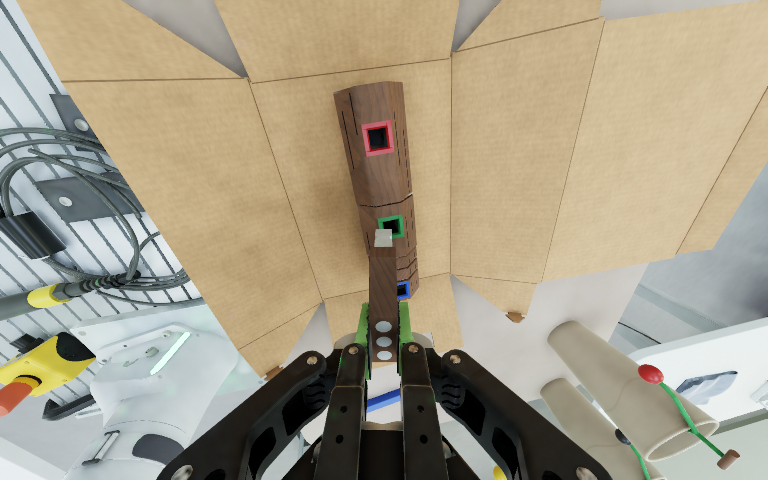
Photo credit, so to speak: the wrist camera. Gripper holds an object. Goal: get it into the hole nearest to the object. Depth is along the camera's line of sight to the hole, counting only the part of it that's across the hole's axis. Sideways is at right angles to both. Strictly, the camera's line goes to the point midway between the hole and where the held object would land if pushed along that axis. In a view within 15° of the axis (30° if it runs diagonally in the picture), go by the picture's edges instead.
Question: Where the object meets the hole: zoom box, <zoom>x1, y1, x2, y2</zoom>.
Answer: <zoom>330, 190, 430, 290</zoom>
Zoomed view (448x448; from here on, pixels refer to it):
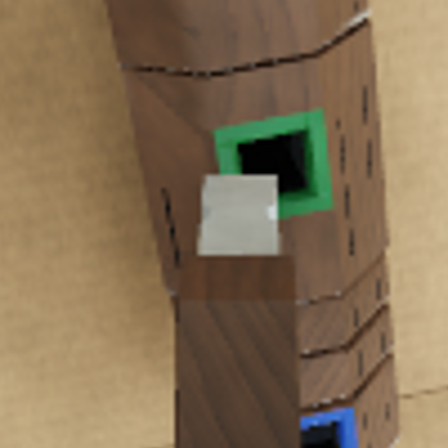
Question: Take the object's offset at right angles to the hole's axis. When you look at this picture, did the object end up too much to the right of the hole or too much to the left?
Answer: left
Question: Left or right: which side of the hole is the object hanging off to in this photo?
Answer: left
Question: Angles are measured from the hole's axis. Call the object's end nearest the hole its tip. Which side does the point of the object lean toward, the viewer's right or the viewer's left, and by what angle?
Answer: The viewer's right, 10°
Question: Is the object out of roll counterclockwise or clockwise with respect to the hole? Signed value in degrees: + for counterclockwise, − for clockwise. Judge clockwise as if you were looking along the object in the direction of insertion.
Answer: -6
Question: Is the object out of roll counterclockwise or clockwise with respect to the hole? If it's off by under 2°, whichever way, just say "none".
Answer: Clockwise
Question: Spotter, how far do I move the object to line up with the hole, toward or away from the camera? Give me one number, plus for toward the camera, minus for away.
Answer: -6 mm
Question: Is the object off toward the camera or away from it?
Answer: toward
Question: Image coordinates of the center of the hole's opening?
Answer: (275, 169)
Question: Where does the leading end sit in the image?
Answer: (240, 197)
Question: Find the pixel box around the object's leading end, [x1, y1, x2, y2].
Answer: [211, 170, 269, 222]
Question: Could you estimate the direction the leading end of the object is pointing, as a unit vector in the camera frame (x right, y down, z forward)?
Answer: [0.01, -0.49, 0.87]
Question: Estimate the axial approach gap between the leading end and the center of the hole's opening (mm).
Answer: 16 mm
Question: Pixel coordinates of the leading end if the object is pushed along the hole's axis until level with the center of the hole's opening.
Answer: (227, 162)
